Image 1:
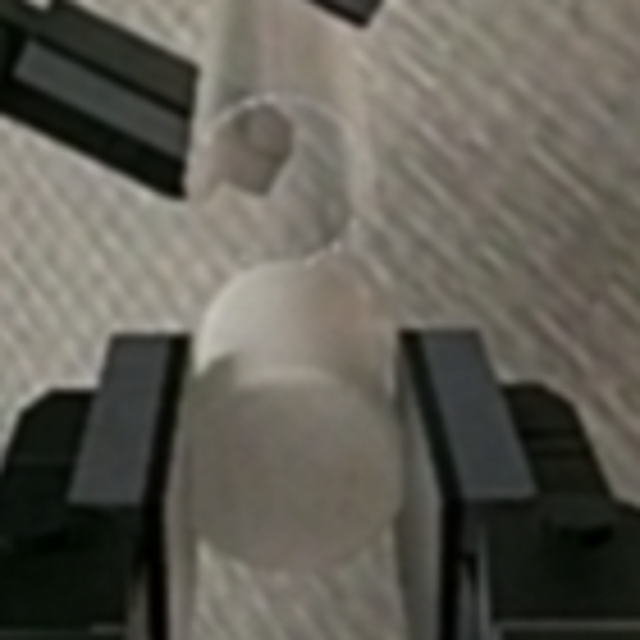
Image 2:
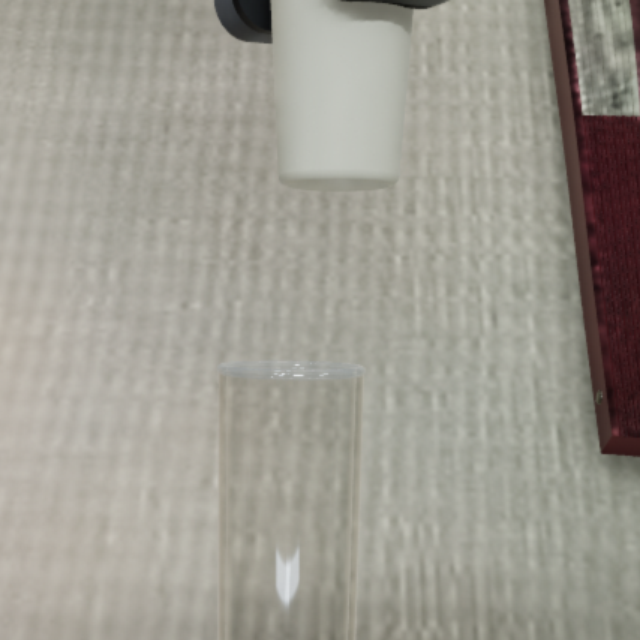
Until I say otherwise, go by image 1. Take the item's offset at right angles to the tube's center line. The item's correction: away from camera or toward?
Toward the camera.
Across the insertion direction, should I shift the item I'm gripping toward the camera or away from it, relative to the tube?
I should shift it toward the camera.
